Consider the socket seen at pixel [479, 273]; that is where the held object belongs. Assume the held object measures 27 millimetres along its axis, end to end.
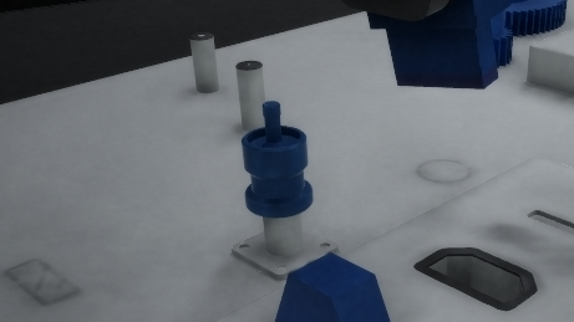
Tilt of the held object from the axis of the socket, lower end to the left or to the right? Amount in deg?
Right, 11°
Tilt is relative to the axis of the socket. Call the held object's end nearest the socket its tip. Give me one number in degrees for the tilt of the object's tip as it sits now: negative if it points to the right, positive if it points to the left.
-11°
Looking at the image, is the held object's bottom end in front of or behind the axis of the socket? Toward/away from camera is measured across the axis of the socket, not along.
Behind
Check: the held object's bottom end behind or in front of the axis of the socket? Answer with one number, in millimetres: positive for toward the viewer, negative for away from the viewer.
-8
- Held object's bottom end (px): [450, 80]
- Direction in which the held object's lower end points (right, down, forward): [0.20, 0.85, 0.49]
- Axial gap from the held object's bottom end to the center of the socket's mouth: 35 mm
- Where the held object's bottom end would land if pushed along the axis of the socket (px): [444, 251]
